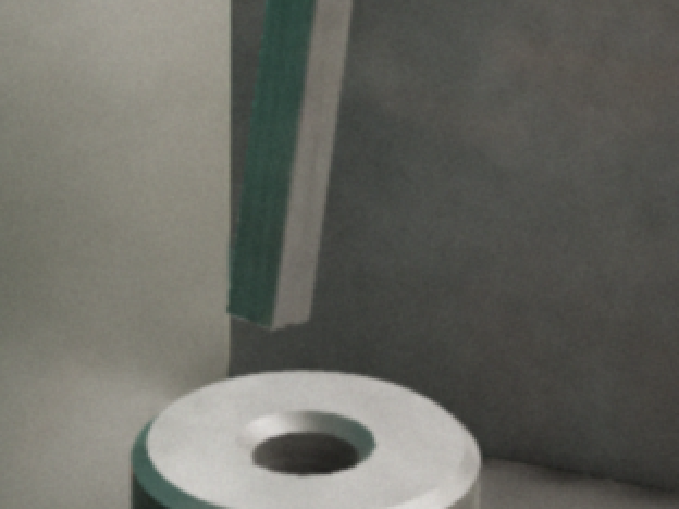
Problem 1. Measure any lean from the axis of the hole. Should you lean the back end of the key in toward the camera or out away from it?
toward

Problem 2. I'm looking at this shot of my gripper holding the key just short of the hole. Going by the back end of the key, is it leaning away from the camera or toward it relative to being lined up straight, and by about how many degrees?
Away from the camera, 9.1°

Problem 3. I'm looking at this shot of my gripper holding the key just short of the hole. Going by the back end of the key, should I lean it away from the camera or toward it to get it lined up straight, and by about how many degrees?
Toward the camera, 9.1°

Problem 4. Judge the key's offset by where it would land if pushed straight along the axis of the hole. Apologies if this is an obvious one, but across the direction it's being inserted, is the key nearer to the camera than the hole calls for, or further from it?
further

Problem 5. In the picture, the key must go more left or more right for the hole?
More right

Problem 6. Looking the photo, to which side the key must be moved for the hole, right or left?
Right

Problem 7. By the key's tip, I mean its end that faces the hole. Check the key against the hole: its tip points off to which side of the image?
Left

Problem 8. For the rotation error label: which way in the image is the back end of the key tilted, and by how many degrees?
Right, 6.9°
